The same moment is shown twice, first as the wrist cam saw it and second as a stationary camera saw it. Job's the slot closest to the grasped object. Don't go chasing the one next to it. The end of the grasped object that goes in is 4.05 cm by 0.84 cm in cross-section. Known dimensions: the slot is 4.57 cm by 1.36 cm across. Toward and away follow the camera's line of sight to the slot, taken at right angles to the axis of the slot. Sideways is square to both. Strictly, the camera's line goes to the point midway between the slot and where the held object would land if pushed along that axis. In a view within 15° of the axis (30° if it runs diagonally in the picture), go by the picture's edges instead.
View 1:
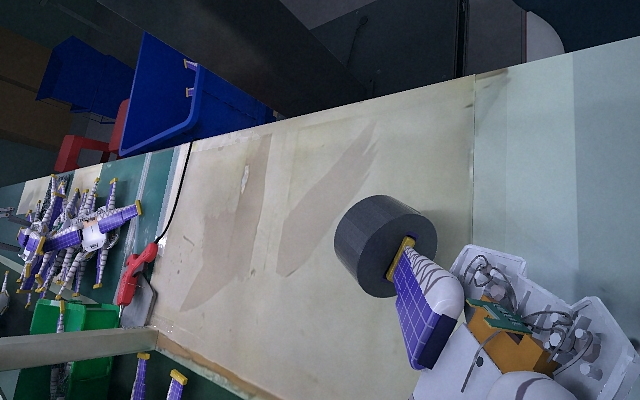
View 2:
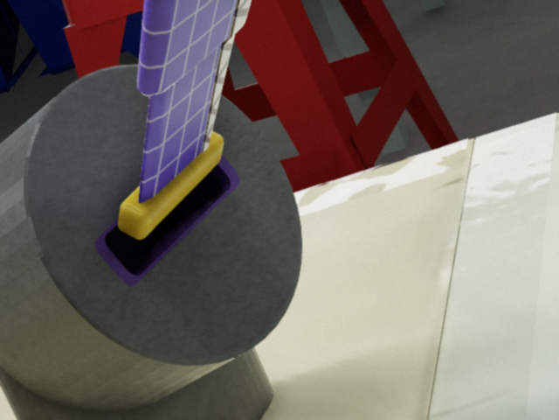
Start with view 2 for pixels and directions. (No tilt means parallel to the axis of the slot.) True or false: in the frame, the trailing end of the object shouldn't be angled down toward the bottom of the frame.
False

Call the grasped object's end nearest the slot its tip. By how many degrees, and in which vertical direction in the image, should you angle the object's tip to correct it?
31° up

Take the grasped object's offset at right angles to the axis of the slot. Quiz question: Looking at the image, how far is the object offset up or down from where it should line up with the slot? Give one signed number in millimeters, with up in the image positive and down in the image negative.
+3.4 mm

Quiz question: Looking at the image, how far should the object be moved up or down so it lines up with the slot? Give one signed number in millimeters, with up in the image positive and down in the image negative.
-3.4 mm

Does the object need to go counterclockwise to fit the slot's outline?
No
